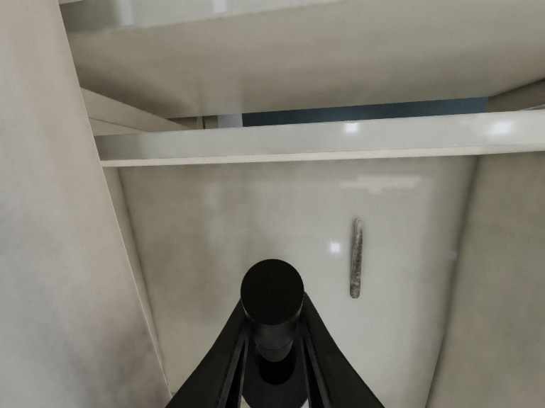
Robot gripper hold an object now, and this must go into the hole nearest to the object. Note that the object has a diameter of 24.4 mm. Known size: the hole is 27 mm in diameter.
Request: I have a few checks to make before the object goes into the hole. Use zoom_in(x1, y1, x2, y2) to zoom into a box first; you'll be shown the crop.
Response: zoom_in(190, 248, 350, 408)
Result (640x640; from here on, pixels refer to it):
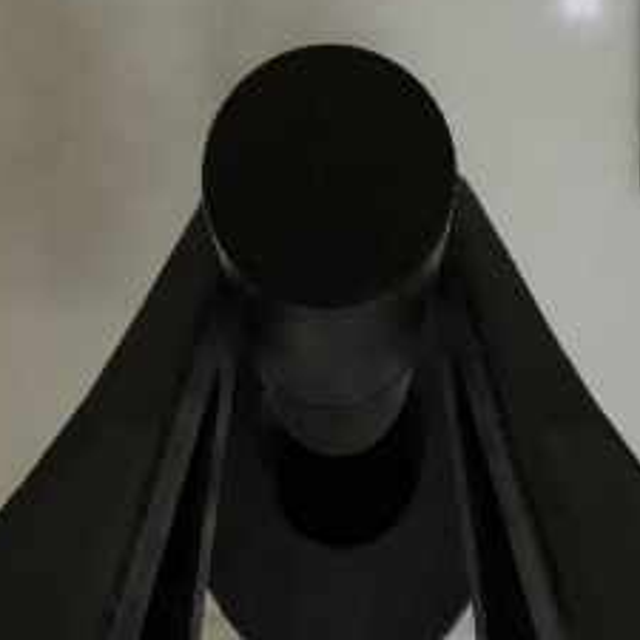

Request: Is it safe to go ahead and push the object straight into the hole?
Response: No. Swing the object's tail end 2° up in the image, pivoting on its leading end. Move the object 8 mm down in the image. Then slide it straight in.

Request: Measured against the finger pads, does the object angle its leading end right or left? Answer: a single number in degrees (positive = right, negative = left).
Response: 0
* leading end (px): [336, 356]
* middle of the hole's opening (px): [341, 424]
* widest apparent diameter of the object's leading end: 185 px
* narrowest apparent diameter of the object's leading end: 147 px
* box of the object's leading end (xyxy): [263, 271, 410, 456]
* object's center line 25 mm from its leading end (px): [334, 310]
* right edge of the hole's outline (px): [425, 424]
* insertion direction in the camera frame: [0.03, 0.80, 0.60]
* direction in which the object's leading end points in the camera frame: [0.02, 0.77, 0.63]
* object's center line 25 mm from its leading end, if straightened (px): [331, 302]
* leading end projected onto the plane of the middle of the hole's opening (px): [337, 364]
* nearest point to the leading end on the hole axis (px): [340, 417]
